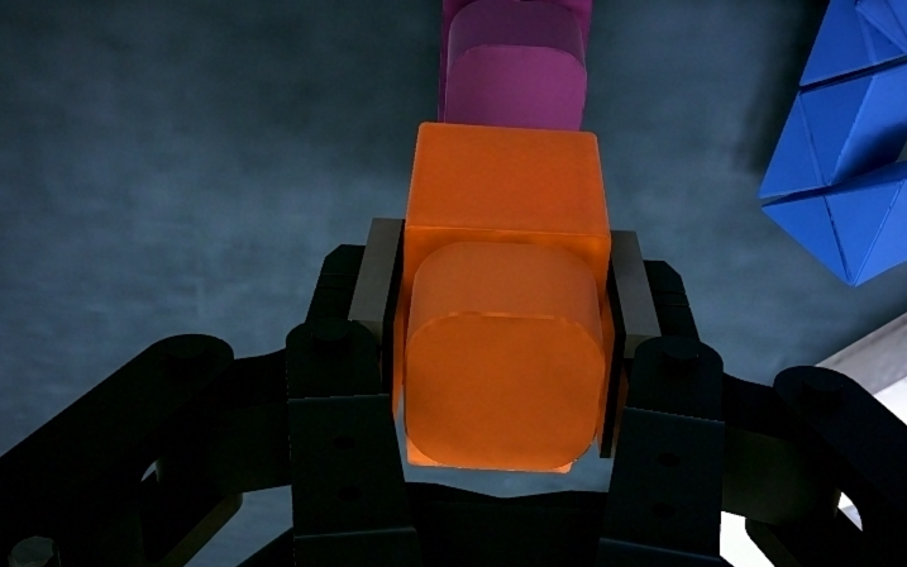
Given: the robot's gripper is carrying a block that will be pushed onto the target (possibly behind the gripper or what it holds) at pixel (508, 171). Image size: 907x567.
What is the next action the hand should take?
Swing the block's tail end 9° to the far side, pivoting on its leading end. Move the block 3 mm right and 2 mm to the far side. Then slide it straight on.

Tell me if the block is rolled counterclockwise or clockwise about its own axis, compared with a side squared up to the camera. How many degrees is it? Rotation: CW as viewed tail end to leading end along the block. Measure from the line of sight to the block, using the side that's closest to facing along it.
Clockwise, 3°
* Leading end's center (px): (498, 279)
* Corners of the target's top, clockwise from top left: (447, 41), (594, 49), (559, 280), (434, 274)
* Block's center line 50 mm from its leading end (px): (497, 453)
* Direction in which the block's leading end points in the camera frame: [0.02, -0.55, 0.83]
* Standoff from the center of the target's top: 37 mm
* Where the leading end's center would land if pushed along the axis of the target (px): (496, 164)
